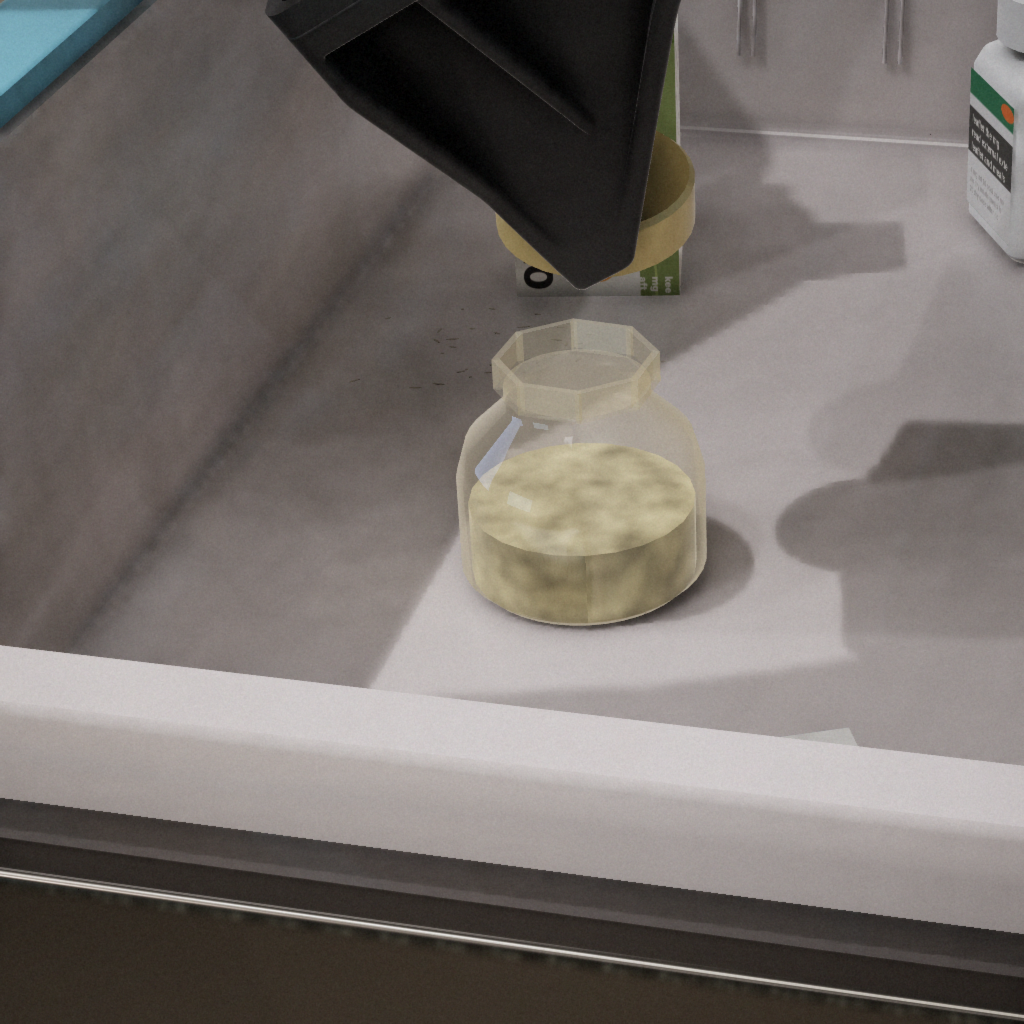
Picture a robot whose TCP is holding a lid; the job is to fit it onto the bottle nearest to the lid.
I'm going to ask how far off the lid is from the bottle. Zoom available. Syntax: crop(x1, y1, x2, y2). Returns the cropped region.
crop(470, 110, 810, 450)
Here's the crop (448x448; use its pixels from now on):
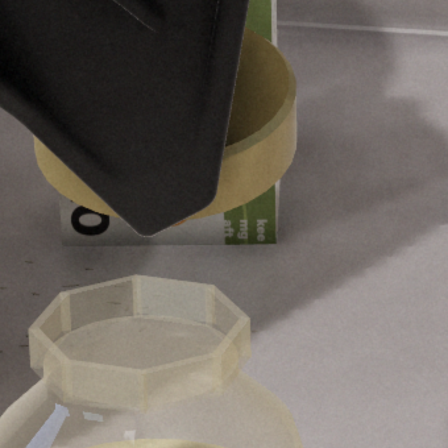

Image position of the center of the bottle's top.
[139, 323]

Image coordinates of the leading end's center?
[165, 141]

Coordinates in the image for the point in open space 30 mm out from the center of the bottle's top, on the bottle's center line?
[131, 130]

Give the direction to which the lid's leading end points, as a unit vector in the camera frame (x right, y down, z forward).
[0.05, 0.74, 0.67]

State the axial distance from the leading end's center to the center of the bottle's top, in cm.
2.5 cm

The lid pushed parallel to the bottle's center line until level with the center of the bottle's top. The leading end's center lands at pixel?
[171, 299]

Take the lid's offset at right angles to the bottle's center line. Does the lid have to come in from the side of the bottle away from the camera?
Yes

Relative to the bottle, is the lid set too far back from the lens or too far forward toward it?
Too far back from the lens, 7 mm.

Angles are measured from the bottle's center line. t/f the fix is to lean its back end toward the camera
false
